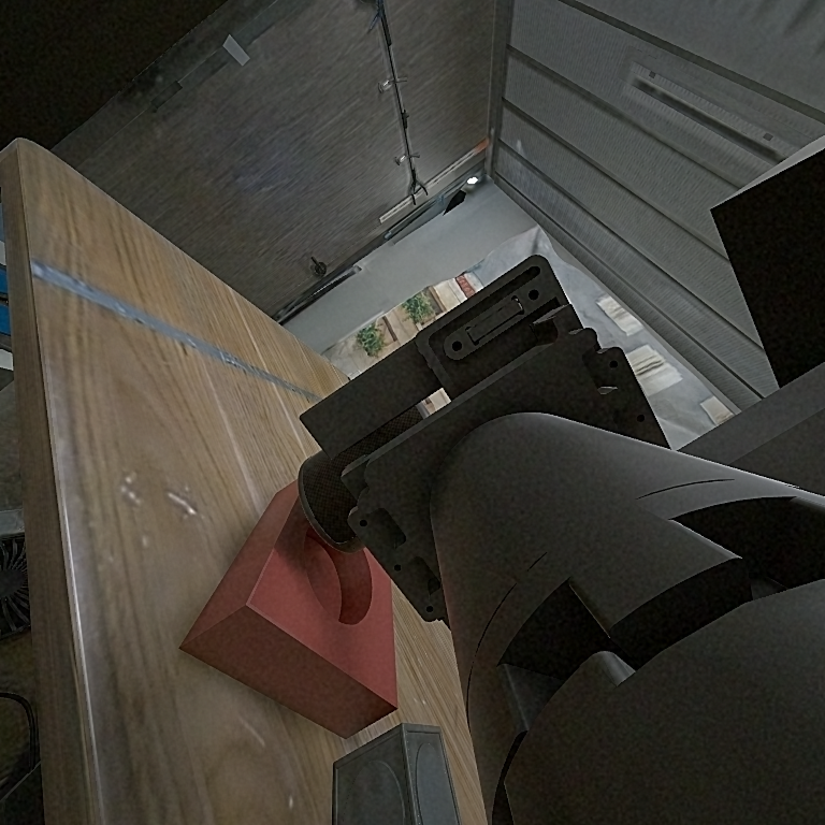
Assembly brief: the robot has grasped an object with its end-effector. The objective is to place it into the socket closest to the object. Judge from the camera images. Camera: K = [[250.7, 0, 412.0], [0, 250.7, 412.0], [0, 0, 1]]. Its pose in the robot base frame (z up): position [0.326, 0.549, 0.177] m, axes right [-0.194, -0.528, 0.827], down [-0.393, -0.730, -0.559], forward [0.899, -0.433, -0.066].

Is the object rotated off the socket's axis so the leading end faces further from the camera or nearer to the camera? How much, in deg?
0.8° nearer
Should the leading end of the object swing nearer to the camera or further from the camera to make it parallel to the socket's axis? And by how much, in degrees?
0.8° further
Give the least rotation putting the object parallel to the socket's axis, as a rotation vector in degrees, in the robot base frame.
[-1, 0, 0]
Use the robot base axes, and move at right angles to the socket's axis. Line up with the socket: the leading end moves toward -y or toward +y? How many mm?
45.7 mm -y
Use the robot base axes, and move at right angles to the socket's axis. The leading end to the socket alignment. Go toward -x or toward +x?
-x
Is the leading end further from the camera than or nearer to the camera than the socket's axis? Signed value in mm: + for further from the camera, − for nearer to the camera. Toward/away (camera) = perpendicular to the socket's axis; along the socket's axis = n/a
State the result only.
-19.7
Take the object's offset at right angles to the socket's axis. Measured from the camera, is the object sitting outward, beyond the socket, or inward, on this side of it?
Inward
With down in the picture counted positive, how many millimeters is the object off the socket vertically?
-43.0 mm
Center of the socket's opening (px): (341, 563)
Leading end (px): (333, 503)
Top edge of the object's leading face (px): (311, 460)
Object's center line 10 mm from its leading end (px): (343, 496)
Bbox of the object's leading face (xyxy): [295, 460, 362, 554]
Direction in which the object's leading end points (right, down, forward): [-0.83, 0.55, 0.06]
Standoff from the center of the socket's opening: 27.5 mm
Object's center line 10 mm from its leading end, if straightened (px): (343, 496)
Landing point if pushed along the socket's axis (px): (305, 521)
